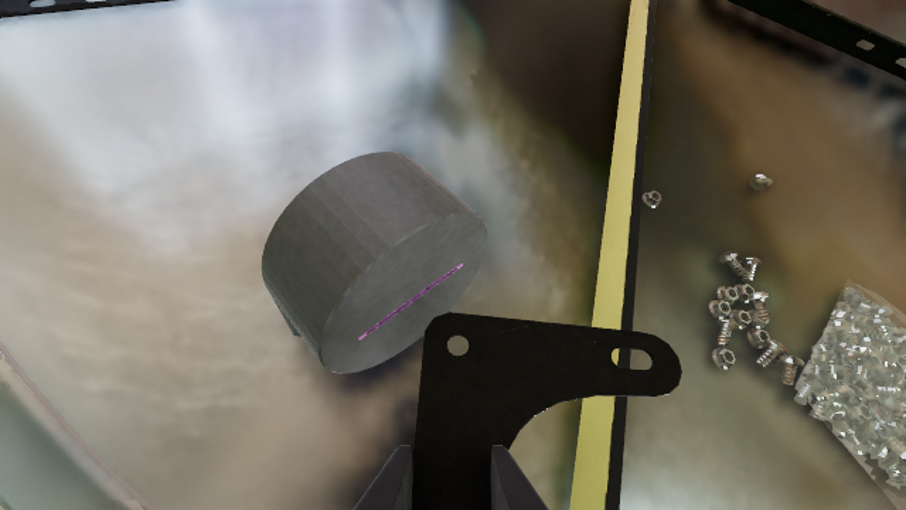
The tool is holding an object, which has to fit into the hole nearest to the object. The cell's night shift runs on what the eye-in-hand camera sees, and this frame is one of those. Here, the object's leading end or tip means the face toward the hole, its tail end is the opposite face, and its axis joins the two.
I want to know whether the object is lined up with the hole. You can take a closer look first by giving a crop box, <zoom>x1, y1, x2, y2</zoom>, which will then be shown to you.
<zoom>270, 160, 620, 510</zoom>
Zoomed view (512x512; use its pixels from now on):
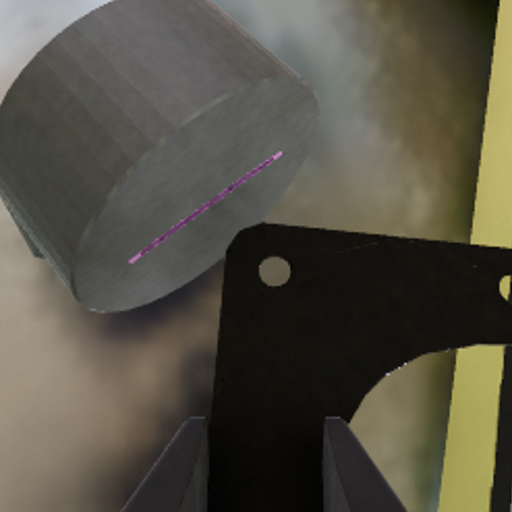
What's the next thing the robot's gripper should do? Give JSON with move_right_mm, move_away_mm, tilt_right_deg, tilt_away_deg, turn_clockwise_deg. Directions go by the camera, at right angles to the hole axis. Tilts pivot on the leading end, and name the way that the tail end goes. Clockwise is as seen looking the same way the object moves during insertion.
{"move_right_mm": -0.3, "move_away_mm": 0.5, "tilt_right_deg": 1, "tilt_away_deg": 0, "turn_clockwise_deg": 0}
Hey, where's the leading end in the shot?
(239, 231)
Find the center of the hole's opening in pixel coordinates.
(210, 203)
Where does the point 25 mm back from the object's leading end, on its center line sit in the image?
(321, 322)
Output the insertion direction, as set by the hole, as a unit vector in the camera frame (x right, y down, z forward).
[-0.66, -0.63, 0.40]
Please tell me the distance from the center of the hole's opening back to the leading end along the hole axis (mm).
9.3
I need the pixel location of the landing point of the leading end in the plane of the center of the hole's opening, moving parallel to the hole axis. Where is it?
(211, 201)
